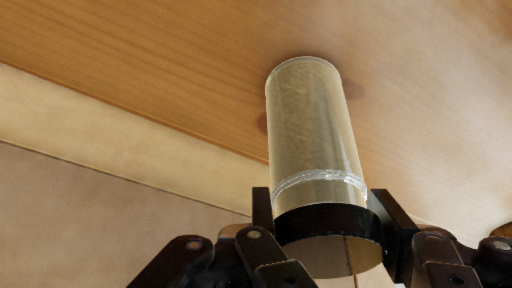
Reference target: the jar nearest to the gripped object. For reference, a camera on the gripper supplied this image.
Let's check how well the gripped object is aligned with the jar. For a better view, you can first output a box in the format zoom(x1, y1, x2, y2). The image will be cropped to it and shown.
zoom(180, 68, 400, 288)
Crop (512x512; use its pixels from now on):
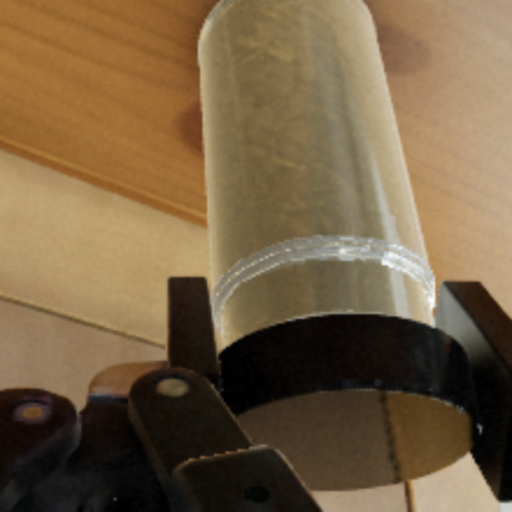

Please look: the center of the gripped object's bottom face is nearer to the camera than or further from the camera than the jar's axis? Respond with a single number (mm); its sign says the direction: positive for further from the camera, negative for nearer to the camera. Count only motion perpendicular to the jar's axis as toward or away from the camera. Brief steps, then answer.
Leading end at (334, 377), jar at (330, 364)
Gap along the axis ≈ 7.9 mm
Pushed straight on, it lands at (328, 336)
Its miss has a component of 28.1 px nearer to the camera
Scale that way ≈ 2.52 px/mm
Offset = 28.1 / 2.52 = 11.2 mm
Answer: -11.2

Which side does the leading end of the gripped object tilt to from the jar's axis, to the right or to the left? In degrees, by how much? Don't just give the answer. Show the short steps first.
Leading end at (334, 377)
10 mm back along its center line: (341, 432)
If it were straight, that would be at (342, 432)
The difference has a component of 1.4 px to the left
At about 6.08 px/mm, that's 1.4 / 6.08 = 0.2 mm
Its tail end leans asin(0.2 / 10) = 1° that way, so its leading end points to the right
Answer: 1° right

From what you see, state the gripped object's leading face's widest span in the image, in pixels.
264

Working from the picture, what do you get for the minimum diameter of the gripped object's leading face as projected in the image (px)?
115

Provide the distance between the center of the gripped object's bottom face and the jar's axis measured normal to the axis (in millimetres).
11.2
